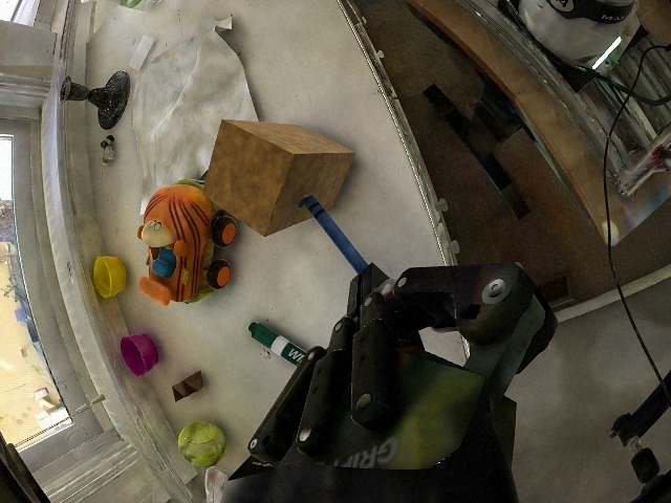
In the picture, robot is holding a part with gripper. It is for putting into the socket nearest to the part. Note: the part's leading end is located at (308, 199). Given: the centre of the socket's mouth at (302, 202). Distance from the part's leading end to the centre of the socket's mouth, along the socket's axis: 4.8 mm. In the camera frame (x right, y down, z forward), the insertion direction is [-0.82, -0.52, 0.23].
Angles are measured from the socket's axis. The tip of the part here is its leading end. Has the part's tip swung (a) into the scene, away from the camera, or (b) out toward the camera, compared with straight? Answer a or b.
a
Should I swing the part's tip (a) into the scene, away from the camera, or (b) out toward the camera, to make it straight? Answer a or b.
b
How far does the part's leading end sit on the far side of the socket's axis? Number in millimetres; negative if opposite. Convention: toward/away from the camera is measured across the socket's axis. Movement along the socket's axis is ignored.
-6.0
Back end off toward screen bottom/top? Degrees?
Toward screen bottom, 20°
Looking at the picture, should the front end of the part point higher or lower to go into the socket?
lower
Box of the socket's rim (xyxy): [298, 196, 306, 208]
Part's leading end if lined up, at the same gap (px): (308, 206)
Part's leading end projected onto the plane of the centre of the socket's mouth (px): (302, 195)
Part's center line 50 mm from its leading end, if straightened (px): (378, 240)
